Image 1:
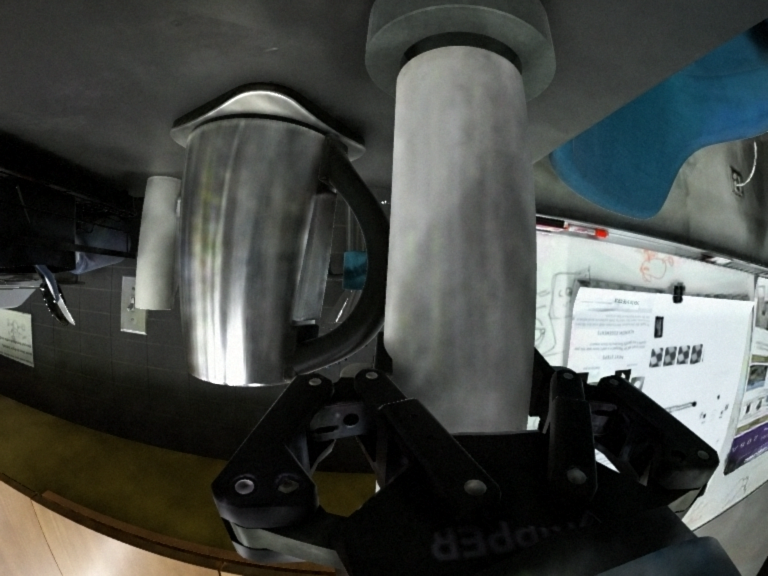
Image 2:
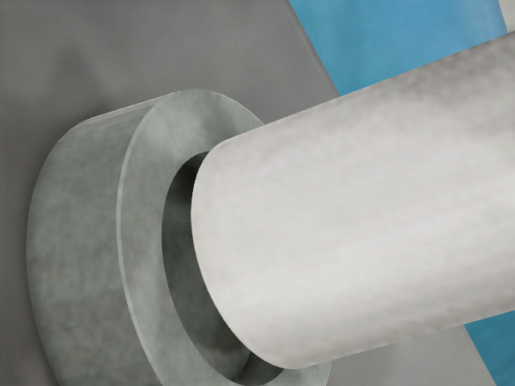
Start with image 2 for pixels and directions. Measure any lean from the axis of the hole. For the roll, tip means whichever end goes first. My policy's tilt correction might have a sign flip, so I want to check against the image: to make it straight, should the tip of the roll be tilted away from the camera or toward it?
The tip should be tilted toward the camera.
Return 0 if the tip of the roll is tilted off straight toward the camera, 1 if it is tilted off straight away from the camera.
1
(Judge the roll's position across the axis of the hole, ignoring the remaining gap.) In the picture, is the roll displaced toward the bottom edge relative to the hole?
No
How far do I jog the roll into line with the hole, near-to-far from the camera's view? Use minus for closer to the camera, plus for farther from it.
+3.0 mm
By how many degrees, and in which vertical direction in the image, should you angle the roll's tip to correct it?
4° up
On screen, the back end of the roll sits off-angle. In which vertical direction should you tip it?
Down
